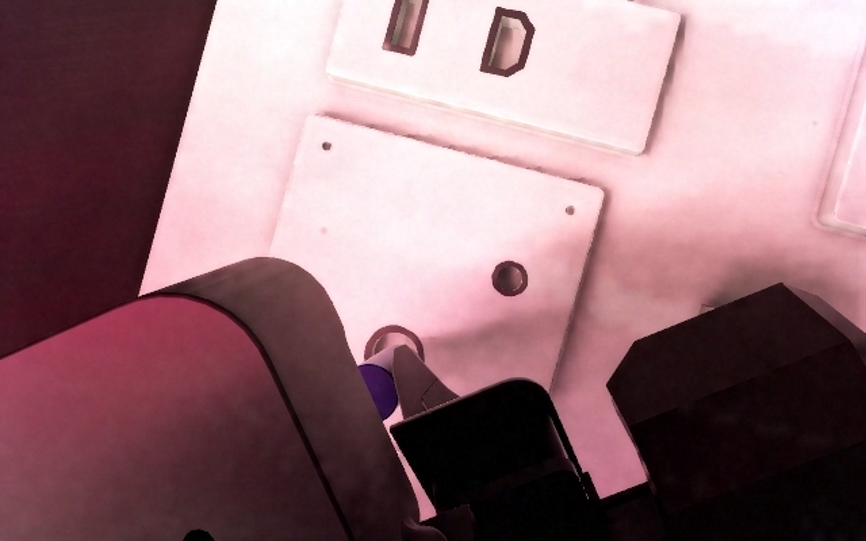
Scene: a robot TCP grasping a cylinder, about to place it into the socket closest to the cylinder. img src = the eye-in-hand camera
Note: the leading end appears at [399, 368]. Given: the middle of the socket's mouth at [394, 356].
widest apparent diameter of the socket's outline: 48 px
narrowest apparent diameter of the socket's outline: 46 px
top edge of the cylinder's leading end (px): [399, 344]
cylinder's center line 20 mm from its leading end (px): [388, 377]
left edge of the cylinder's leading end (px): [375, 368]
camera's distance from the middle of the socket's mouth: 25.2 cm
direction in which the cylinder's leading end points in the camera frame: [0.12, 0.00, 0.99]
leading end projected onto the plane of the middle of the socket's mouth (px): [406, 361]

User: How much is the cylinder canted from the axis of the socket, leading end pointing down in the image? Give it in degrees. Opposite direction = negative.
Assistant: 0

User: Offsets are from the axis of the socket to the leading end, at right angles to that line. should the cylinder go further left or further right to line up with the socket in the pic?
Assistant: further left

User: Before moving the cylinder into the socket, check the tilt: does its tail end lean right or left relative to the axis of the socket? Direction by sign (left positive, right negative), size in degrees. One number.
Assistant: 1

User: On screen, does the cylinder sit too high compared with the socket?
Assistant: No

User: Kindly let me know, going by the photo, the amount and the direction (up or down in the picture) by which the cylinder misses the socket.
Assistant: Down, 1.9 mm
